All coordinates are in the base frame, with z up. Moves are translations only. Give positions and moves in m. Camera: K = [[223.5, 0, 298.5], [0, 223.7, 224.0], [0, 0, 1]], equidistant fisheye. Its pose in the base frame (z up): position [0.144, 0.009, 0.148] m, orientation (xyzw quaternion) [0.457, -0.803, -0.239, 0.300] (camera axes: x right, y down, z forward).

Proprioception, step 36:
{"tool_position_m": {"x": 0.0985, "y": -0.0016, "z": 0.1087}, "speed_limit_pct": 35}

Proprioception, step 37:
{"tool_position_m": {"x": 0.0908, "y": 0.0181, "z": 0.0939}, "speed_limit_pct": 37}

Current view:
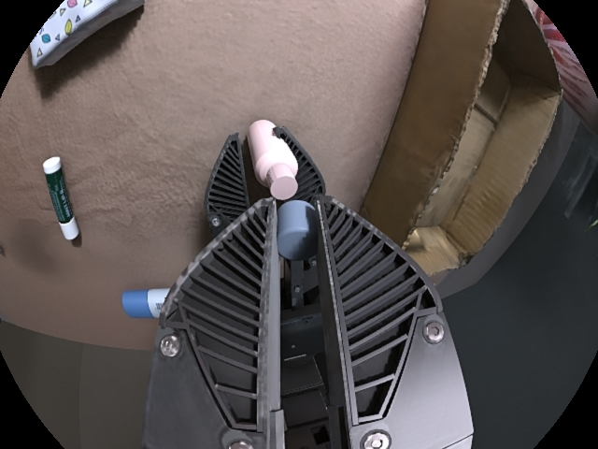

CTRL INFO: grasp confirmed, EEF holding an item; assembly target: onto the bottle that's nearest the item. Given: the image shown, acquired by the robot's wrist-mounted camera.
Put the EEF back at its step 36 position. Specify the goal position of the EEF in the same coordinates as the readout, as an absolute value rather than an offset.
{"x": 0.0985, "y": -0.0016, "z": 0.1087}
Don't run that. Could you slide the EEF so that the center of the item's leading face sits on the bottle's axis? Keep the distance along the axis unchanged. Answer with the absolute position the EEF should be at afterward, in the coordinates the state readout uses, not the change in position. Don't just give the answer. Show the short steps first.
Now at {"x": 0.0908, "y": 0.0181, "z": 0.0939}
Move by {"x": 0.0020, "y": 0.0001, "z": 0.0000}
x: 0.0908 + 0.0020 = 0.0928
y: 0.0181 + 0.0001 = 0.0182
z: 0.0939 + 0.0000 = 0.0939
Answer: {"x": 0.0928, "y": 0.0182, "z": 0.0939}
